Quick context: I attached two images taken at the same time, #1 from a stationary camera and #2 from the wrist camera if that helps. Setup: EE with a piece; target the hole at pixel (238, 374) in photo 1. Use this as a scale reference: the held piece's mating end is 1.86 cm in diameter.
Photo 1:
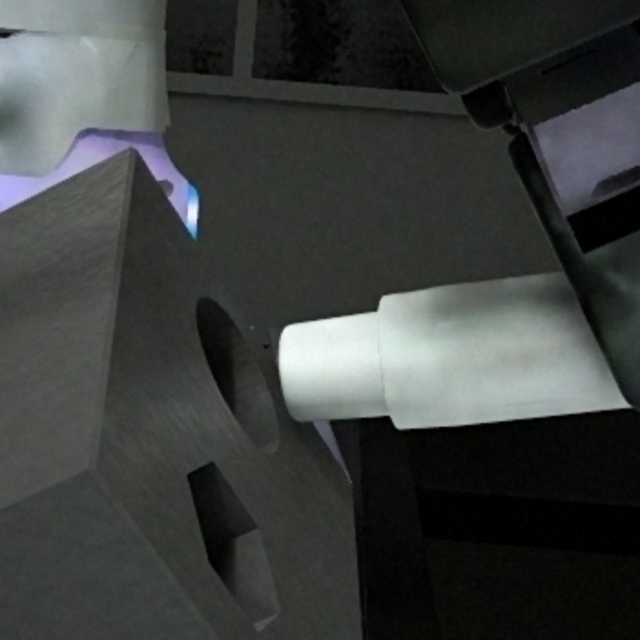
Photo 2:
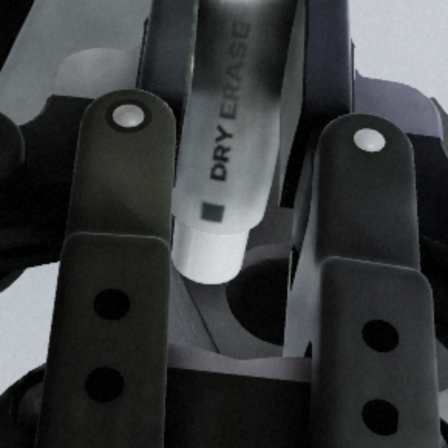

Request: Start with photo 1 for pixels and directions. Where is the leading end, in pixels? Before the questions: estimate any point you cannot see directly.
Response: [288, 374]
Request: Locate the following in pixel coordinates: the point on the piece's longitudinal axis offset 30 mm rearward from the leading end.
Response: [510, 348]
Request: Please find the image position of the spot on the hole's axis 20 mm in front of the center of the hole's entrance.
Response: [378, 309]
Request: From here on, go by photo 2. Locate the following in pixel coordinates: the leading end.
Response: [206, 263]
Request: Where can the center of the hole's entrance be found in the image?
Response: [283, 293]
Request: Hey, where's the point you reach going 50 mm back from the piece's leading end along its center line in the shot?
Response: [242, 27]
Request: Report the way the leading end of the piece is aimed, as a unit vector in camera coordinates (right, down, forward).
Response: [-0.09, 0.85, 0.51]
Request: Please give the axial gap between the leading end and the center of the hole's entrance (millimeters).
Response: 2 mm
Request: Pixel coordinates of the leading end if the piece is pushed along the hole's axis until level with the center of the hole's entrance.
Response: [204, 269]
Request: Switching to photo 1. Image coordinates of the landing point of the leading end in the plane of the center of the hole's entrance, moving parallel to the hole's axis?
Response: [274, 380]
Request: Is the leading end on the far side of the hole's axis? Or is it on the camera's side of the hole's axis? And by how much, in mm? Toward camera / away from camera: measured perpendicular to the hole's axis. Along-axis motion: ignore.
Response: Far side, 15 mm
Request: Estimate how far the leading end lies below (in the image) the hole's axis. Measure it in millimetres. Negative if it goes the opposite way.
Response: 3
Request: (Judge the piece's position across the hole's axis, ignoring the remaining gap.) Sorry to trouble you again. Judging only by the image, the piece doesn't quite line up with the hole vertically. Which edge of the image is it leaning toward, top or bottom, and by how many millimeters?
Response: Bottom, 3 mm
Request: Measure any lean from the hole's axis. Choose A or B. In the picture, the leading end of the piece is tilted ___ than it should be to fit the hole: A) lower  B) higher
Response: B
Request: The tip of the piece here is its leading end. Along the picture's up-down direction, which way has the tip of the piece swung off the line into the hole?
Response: Upward
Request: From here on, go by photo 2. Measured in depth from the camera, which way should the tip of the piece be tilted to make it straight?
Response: Away from the camera
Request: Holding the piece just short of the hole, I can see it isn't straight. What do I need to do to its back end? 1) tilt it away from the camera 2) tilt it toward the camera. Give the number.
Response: 2
